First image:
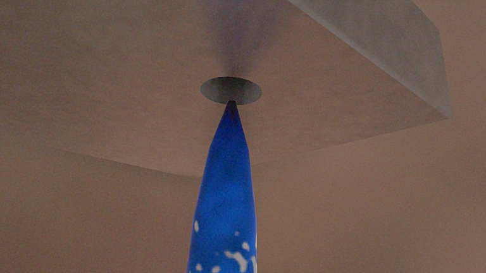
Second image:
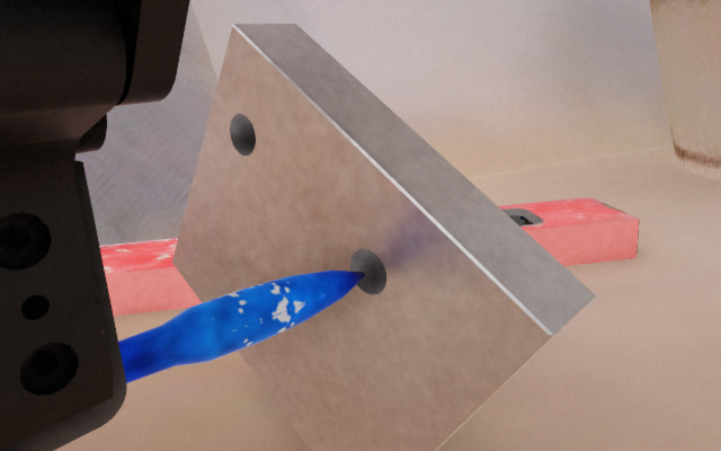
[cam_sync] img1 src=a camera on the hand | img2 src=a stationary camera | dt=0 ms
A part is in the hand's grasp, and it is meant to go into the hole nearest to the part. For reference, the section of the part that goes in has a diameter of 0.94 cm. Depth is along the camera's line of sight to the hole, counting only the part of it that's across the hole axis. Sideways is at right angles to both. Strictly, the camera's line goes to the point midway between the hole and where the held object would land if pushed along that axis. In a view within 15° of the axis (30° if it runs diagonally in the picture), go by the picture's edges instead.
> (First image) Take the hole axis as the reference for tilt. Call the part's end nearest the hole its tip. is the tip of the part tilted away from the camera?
yes
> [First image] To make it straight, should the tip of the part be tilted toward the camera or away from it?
The tip should be tilted 5° toward the camera.
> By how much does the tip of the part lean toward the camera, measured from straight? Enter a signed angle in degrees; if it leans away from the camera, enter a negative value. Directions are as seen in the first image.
-5°
